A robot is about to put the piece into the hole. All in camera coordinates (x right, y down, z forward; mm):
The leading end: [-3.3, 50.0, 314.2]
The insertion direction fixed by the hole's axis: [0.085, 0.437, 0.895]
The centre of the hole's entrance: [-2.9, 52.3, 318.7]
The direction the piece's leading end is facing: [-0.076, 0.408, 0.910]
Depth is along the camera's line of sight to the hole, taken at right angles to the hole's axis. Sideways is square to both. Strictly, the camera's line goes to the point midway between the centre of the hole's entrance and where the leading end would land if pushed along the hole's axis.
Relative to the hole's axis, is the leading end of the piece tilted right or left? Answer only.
Left
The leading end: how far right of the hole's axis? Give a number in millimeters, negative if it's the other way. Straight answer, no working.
0.0
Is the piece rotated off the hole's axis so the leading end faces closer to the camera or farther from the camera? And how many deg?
Farther, 5 degrees
